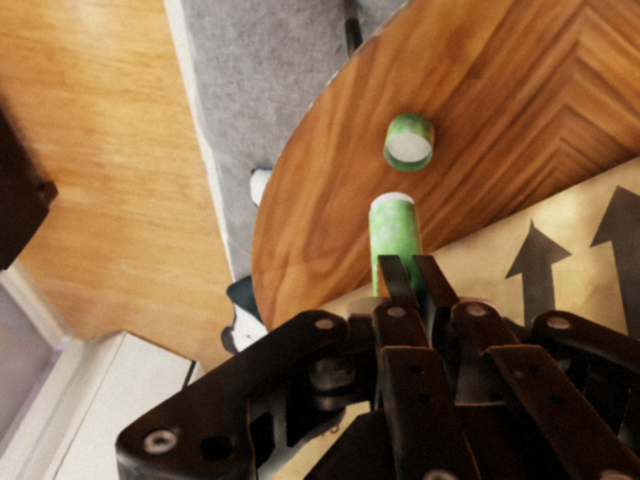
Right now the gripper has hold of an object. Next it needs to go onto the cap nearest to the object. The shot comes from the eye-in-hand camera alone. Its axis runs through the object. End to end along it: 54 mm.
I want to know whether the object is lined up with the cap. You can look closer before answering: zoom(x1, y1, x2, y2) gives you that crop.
zoom(300, 80, 510, 290)
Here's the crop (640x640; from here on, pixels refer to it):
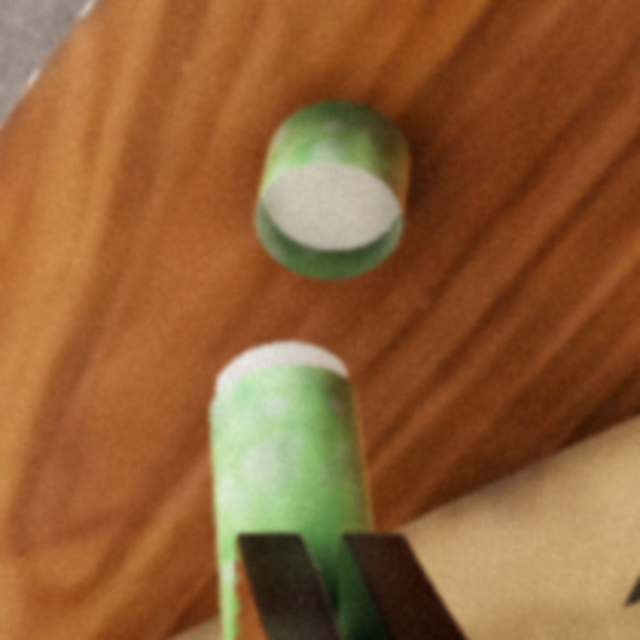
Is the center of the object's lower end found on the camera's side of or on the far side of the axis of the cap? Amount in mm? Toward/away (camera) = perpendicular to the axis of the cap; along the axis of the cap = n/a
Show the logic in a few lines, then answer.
Leading end at (280, 376), cap at (332, 199)
Gap along the axis ≈ 20.1 mm
Pushed straight on, it lands at (298, 270)
Its miss has a component of 75.0 px away from the camera
Scale that way ≈ 6.09 px/mm
Offset = 75.0 / 6.09 = 12.3 mm
Answer: 12.3 mm to the far side
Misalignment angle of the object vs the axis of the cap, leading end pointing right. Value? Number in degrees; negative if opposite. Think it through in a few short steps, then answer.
Leading end at (280, 376)
20 mm back along its center line: (294, 516)
If it were straight, that would be at (259, 496)
The difference has a component of 38.2 px right
At about 8.68 px/mm, that's 38.2 / 8.68 = 4.4 mm
Its tail end leans asin(4.4 / 20) = 13° that way, so its leading end points left
Answer: -13
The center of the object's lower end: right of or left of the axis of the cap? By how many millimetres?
2.7 mm left
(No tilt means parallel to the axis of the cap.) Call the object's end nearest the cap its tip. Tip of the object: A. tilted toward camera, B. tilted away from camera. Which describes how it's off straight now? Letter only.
A
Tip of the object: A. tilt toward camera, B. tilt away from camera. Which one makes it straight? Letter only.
B
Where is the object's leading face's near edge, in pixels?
(289, 336)
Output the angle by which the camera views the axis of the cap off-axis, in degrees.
38
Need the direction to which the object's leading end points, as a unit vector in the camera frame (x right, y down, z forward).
[-0.01, -0.86, 0.51]
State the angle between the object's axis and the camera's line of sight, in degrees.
55
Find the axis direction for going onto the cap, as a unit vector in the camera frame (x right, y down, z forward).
[0.21, -0.74, 0.64]
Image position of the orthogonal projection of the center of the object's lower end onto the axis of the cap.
(315, 305)
